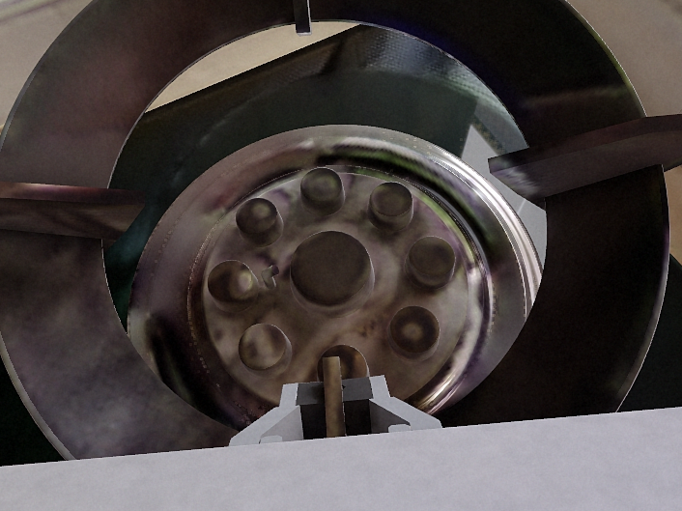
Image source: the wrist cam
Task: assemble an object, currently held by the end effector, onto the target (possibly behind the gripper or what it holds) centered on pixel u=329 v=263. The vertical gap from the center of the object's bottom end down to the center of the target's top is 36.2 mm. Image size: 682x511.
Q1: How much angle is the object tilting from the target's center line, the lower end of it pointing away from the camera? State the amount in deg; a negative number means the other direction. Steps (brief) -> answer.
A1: Lower end at (323, 228)
50 mm back along its center line: (316, 187)
If it were straight, that would be at (313, 157)
The difference has a component of 27.5 px nearer to the camera
At about 2.33 px/mm, that's 27.5 / 2.33 = 11.8 mm
Its upper end leans asin(11.8 / 50) = 14° that way, so its lower end points further from the camera
Answer: 14
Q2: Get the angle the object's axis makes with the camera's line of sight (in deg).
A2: 17°
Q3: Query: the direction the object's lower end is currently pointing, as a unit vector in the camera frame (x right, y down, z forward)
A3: [0.04, 0.22, 0.98]
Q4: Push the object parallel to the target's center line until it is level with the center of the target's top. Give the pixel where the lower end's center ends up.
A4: (329, 264)
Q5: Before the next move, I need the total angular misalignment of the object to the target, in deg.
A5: 14°
